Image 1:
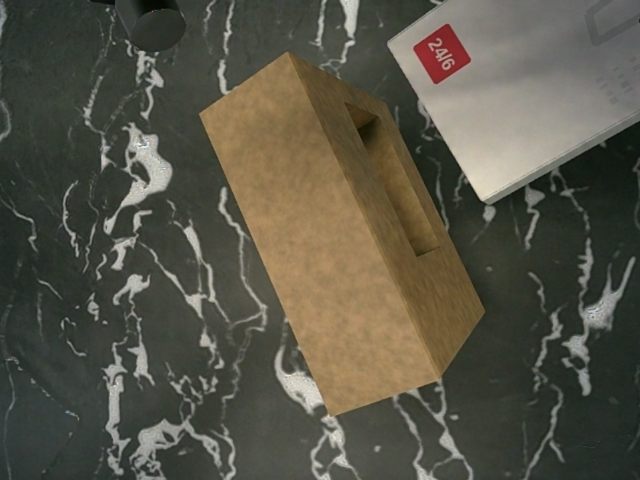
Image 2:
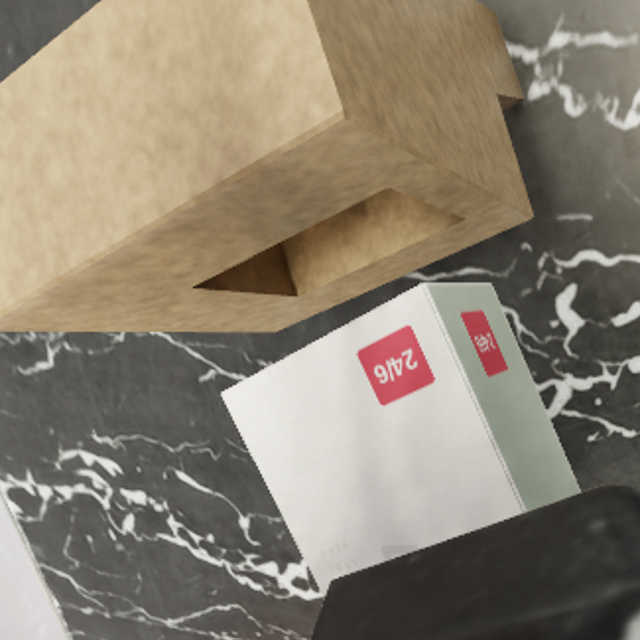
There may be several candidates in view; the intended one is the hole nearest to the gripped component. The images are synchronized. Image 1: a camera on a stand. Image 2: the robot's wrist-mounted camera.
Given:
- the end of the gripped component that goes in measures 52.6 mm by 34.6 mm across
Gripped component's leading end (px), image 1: [440, 130]
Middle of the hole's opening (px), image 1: [395, 179]
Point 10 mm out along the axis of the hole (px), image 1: [422, 165]
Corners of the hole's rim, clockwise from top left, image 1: [343, 100], [378, 116], [441, 247], [416, 257]
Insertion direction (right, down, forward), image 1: [-0.81, 0.42, 0.40]
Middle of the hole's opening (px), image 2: [335, 252]
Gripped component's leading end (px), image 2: [361, 334]
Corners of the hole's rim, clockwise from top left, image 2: [190, 288], [388, 186], [466, 219], [298, 297]
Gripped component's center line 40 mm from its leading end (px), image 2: [439, 501]
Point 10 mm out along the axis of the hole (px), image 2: [349, 294]
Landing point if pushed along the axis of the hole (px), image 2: [328, 237]
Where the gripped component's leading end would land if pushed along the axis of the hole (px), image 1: [380, 163]

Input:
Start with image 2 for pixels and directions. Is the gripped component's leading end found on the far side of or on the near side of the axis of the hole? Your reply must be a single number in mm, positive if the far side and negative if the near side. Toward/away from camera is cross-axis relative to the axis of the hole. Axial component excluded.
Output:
-11

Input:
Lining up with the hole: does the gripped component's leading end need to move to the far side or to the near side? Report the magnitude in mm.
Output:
Far side, 11 mm

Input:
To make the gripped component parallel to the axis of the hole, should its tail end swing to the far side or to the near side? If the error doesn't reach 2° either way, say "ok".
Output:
ok

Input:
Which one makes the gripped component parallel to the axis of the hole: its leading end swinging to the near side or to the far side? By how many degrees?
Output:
Far side, 1.4°

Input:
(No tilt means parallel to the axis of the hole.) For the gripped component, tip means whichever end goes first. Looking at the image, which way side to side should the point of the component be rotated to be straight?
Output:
Right

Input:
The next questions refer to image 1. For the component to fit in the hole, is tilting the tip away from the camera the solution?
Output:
Yes
